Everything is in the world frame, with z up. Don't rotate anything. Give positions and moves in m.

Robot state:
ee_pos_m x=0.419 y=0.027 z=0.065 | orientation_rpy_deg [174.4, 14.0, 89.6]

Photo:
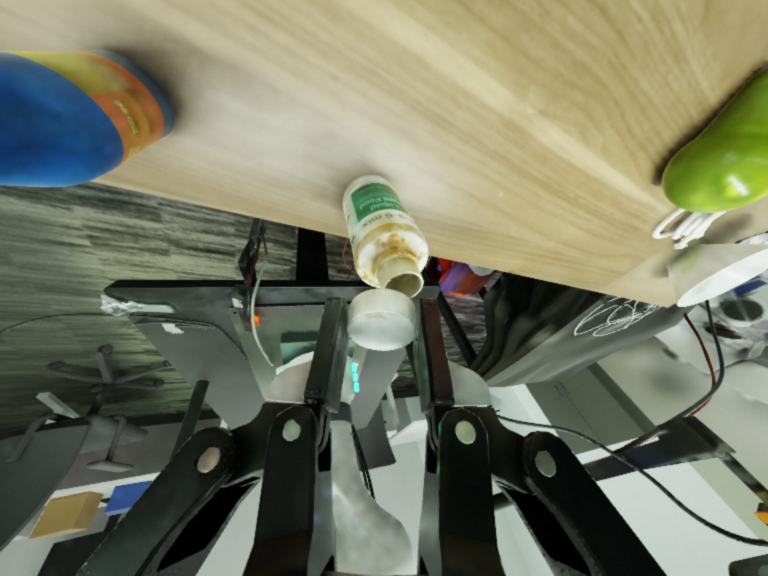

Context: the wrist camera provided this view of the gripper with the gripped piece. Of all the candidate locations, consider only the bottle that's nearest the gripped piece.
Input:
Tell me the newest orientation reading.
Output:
[174.4, 14.0, 89.6]
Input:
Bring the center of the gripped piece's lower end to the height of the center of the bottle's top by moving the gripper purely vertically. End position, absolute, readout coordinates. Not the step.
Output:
x=0.419 y=0.027 z=0.048
